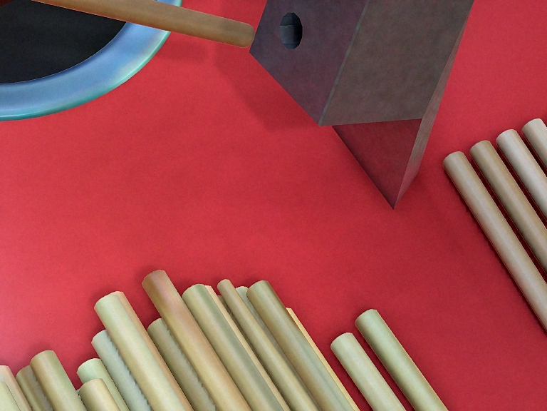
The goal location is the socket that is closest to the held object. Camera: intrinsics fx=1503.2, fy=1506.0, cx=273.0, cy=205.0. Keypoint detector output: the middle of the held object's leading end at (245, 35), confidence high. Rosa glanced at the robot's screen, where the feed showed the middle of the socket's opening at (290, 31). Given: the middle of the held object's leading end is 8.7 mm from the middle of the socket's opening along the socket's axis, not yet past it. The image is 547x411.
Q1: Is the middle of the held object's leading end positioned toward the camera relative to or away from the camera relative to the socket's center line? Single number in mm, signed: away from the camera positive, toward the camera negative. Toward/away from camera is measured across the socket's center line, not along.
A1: 8.9

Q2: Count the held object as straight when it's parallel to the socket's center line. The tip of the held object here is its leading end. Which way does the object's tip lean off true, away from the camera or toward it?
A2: Away

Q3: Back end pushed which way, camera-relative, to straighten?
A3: Away from the camera.

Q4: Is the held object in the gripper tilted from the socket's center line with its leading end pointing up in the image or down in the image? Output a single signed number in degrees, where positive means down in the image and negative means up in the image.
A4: 9

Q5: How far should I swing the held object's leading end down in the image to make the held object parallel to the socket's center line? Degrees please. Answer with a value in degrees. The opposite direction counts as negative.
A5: -9

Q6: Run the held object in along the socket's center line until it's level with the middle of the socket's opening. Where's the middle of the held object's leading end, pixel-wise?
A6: (271, 35)
